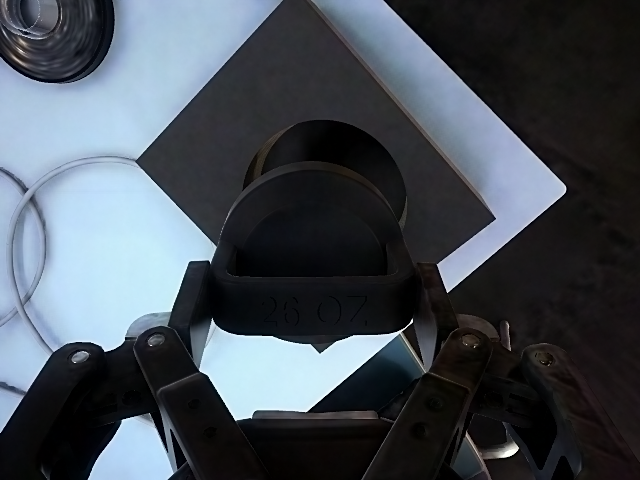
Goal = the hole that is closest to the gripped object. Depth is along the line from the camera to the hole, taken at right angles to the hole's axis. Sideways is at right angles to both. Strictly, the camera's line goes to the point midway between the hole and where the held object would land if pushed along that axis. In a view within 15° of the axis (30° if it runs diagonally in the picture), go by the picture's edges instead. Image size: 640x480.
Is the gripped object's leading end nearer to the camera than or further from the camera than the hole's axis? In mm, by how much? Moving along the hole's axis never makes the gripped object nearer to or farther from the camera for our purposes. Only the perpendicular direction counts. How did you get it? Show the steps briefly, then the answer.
Leading end at [311, 248], hole at [322, 205]
Gap along the axis ≈ 31.3 mm
Pushed straight in, it lands at [322, 228]
Its miss has a component of 20.6 px further from the camera
Scale that way ≈ 1.99 px/mm
Offset = 20.6 / 1.99 = 10.4 mm
So: 10.4 mm further

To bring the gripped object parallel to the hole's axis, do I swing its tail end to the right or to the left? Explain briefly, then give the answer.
Leading end at [311, 248]
50 mm back along its center line: [312, 302]
If it were straight, that would be at [286, 294]
The difference has a component of 26.5 px to the right
At about 2.96 px/mm, that's 26.5 / 2.96 = 9.0 mm
Its tail end leans asin(9.0 / 50) = 10° that way, so its leading end points to the left
So: Left

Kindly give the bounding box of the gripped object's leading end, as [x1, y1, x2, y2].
[222, 160, 400, 326]

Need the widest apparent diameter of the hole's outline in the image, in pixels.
167

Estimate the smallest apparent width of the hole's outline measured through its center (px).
160

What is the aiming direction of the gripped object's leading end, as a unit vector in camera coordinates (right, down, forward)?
[-0.02, -0.35, 0.94]

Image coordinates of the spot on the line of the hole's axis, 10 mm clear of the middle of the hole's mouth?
[319, 210]

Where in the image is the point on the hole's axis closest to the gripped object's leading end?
[311, 222]

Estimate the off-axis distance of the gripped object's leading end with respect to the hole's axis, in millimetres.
11.8
